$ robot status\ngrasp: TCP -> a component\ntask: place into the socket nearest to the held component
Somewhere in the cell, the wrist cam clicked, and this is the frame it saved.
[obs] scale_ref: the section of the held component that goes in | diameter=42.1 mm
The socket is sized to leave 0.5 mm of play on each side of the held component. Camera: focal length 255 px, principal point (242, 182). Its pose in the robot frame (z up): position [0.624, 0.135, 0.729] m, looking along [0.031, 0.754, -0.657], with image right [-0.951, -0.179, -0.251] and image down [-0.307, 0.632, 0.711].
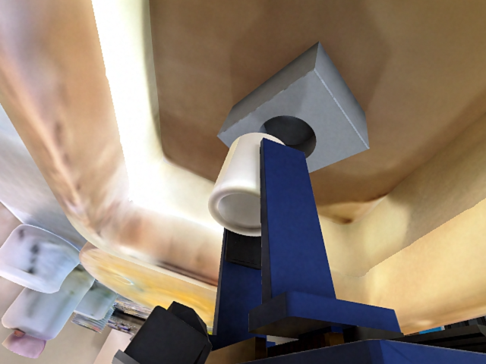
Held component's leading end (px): (259, 158)
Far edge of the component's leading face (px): (254, 179)
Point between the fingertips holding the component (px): (262, 175)
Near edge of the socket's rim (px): (293, 116)
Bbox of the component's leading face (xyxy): [229, 131, 291, 180]
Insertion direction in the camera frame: [0.25, -0.71, 0.66]
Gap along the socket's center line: 27 mm
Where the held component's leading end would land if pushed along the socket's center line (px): (267, 135)
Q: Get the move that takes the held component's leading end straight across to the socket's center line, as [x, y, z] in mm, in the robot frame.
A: [-14.6, 0.2, 0.0]
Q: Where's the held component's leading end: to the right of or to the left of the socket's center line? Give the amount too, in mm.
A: Left, 15 mm
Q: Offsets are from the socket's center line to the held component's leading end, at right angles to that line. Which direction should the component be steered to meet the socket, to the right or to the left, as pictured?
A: It should be steered to the right.
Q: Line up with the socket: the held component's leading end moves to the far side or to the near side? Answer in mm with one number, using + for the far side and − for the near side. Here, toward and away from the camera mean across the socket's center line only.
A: 1
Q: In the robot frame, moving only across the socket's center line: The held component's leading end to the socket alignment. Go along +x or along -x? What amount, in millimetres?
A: -x, 15 mm
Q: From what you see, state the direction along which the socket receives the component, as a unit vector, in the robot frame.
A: [0.00, 0.00, -1.00]
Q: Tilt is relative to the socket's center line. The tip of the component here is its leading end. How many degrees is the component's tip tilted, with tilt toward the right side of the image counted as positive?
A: -1.8°
